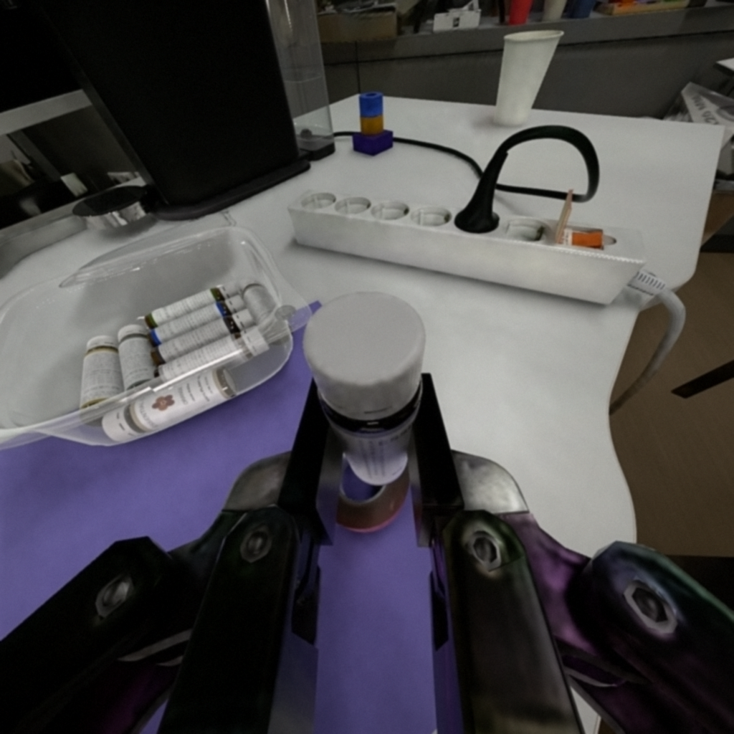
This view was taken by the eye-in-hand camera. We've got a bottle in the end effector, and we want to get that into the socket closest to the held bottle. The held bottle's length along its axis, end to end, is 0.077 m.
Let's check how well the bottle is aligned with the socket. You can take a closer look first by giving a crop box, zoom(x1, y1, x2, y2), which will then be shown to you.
zoom(280, 290, 550, 560)
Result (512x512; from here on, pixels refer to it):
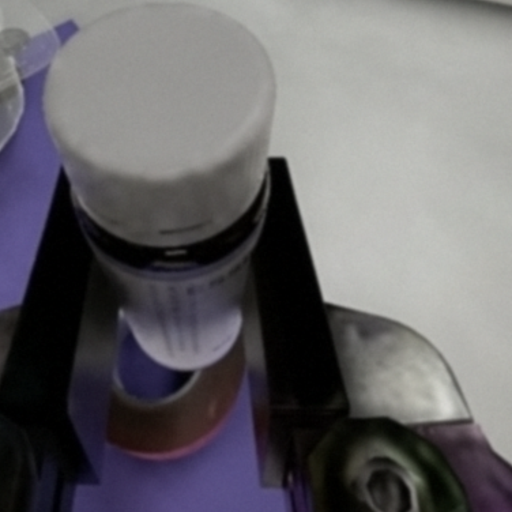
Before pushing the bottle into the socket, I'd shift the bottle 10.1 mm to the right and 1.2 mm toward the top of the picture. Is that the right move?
No. That move goes the wrong way. Move the bottle 10.1 mm to the left and 1.2 mm toward the top of the picture. Then push it straight in.
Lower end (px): [186, 315]
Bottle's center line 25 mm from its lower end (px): [181, 275]
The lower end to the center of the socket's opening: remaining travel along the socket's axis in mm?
Unclear when looking along the axis: roughly 20 to 36 mm. A look from the side would settle it.
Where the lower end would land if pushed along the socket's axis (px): [190, 349]
